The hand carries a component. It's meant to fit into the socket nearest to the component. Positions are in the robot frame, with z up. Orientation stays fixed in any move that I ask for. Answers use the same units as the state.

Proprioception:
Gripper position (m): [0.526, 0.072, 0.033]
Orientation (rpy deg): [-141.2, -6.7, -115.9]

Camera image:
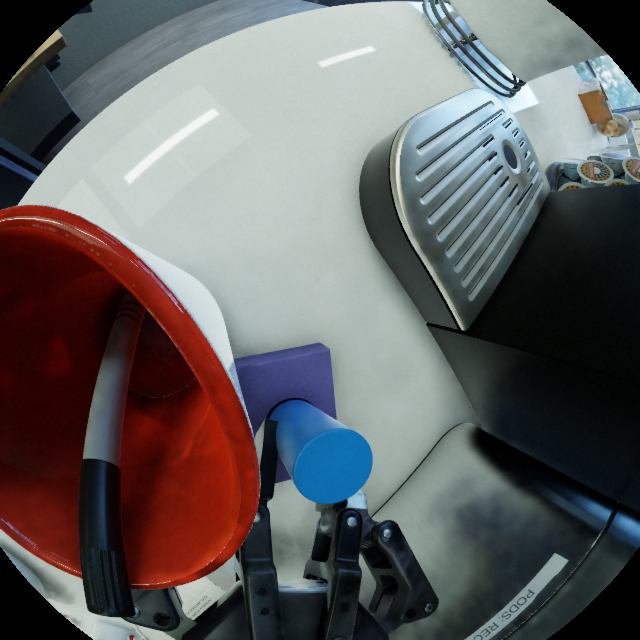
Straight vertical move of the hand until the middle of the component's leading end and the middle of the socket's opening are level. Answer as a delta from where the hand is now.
[0.000, 0.000, -0.005]
